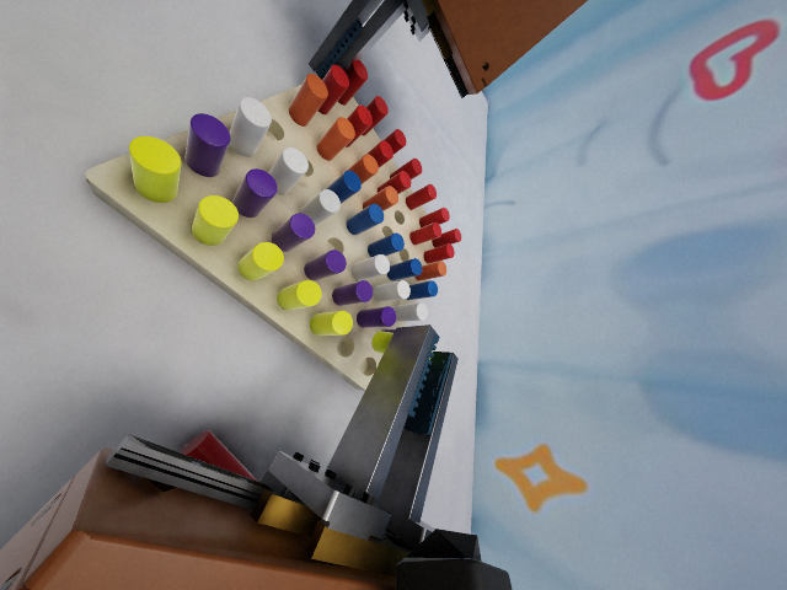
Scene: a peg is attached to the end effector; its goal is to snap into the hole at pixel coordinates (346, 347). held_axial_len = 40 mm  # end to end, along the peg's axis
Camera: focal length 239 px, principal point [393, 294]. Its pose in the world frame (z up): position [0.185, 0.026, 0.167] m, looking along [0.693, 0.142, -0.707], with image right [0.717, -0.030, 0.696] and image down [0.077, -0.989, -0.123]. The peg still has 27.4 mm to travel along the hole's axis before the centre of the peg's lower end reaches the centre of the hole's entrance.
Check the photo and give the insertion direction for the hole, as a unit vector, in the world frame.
[0.00, 0.00, -1.00]
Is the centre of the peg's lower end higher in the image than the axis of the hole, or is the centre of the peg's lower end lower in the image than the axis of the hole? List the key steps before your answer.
Leading end at [380, 341], hole at [346, 347]
Gap along the axis ≈ 27.4 mm
Pushed straight in, it lands at [356, 341]
Its miss has a component of 6.2 px toward the top of the picture
Scale that way ≈ 1.39 px/mm
Offset = 6.2 / 1.39 = 4.5 mm
Answer: Higher
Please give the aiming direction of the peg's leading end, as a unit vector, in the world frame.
[0.08, 0.11, -0.99]
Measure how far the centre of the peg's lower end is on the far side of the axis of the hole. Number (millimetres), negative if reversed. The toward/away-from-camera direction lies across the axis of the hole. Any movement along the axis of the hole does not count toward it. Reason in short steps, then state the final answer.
Leading end at [380, 341], hole at [346, 347]
Gap along the axis ≈ 27.4 mm
Pushed straight in, it lands at [356, 341]
Its miss has a component of 9.5 px to the far side
Scale that way ≈ 1.14 px/mm
Offset = 9.5 / 1.14 = 8.3 mm
Answer: 8.3
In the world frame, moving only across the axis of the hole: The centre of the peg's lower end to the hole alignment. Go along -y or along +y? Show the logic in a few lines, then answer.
Move toward the bottom of the picture ≈ 4.4 mm, along [-0.10, -1.00, 0.00]
Move to the far side ≈ -8.3 mm, along [1.00, -0.10, 0.00]
y: 4.4 × -1.0 + -8.3 × -0.1 = -3.6 mm
Answer: -y
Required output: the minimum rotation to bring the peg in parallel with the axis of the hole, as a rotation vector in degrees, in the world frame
[-6, 5, 0]
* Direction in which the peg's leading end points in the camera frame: [-0.64, 0.02, 0.77]
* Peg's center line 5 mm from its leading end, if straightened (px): [385, 342]
